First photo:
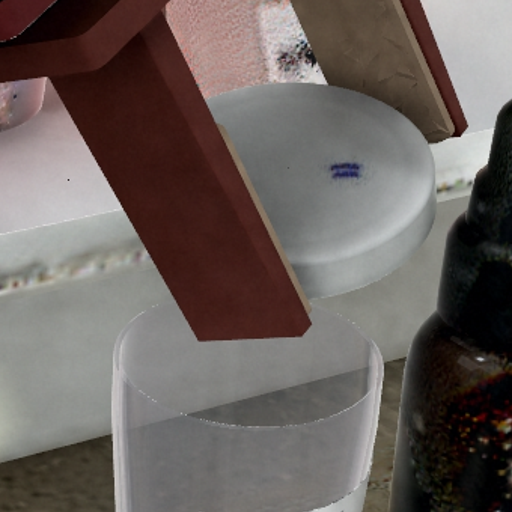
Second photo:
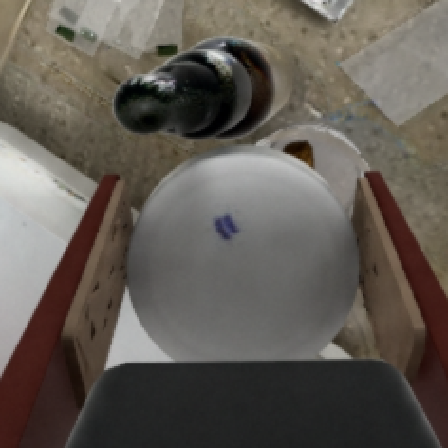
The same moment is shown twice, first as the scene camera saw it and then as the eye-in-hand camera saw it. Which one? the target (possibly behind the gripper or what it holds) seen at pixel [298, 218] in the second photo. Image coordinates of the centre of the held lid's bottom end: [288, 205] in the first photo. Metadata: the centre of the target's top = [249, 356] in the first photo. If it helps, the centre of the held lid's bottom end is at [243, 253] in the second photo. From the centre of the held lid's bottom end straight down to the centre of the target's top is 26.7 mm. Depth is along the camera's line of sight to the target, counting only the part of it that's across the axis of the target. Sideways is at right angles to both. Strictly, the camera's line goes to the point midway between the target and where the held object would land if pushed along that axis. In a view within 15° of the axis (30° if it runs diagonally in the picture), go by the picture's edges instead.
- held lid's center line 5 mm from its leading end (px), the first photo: [287, 184]
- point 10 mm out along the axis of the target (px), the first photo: [253, 309]
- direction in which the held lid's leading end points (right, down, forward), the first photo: [0.00, 0.78, 0.63]
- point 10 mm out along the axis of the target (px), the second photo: [294, 230]
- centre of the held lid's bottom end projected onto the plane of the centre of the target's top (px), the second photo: [262, 216]
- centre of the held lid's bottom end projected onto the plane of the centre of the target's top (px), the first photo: [277, 331]
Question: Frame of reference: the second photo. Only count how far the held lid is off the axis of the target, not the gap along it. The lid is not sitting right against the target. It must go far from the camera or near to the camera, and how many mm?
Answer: Near to the camera, by 4.0 mm.
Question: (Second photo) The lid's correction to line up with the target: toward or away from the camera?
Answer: Toward
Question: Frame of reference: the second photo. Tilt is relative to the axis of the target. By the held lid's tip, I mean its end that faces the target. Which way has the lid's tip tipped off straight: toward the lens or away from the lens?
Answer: Away from the lens, by 5°.
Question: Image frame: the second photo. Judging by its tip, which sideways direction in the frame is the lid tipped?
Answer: Left
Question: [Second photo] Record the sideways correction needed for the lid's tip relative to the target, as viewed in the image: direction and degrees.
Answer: Right, 12°
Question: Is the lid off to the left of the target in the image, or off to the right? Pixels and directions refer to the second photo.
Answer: It's off to the left.
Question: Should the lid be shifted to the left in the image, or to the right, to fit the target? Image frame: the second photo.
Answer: It should be shifted to the right.
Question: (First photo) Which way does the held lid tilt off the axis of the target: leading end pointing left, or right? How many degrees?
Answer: right, 6°
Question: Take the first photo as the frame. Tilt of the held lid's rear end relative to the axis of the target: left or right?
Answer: left
